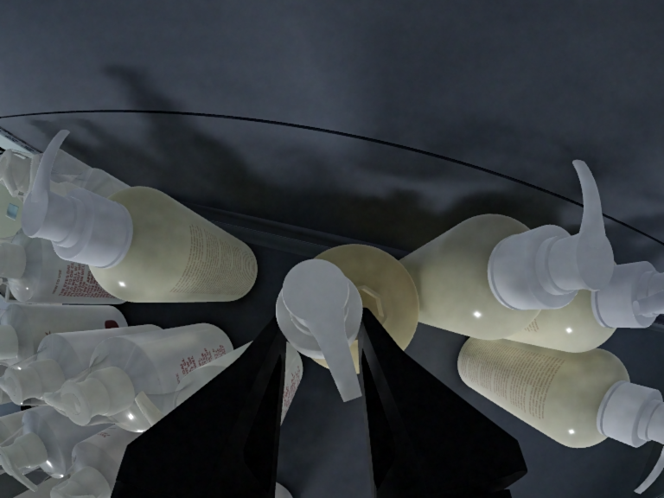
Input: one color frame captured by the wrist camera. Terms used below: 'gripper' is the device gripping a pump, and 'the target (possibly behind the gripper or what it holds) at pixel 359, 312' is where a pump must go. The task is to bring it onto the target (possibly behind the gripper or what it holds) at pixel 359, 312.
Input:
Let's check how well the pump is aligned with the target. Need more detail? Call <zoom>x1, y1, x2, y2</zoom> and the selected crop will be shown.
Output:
<zoom>210, 220, 430, 440</zoom>
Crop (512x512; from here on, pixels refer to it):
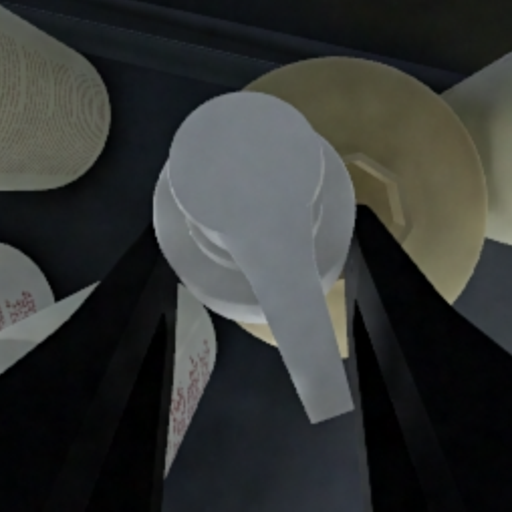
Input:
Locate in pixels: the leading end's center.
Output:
(259, 236)
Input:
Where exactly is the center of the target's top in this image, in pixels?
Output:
(348, 216)
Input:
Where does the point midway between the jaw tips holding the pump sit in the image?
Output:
(259, 239)
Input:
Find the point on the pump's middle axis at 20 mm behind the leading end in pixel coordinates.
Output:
(253, 205)
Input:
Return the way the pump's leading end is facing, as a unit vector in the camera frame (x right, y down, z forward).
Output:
[0.01, 0.44, 0.90]
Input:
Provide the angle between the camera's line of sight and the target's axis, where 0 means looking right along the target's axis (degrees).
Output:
5.1
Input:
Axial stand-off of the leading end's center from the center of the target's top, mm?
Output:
Unclear from nearly end-on: probably 1 to 16 mm. A look from the side would help.
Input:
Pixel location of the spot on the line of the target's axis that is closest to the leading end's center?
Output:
(354, 220)
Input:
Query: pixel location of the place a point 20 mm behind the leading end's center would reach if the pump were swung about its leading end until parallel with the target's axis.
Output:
(252, 247)
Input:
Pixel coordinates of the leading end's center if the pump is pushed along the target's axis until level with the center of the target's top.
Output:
(263, 230)
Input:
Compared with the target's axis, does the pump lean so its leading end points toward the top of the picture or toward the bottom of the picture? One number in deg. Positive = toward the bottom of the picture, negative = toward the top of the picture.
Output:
17.0
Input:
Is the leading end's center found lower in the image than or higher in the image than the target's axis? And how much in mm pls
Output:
2.6 mm lower
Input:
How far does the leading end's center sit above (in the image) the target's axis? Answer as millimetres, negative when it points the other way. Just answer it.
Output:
-2.6
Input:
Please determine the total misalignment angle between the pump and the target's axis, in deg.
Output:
17.0
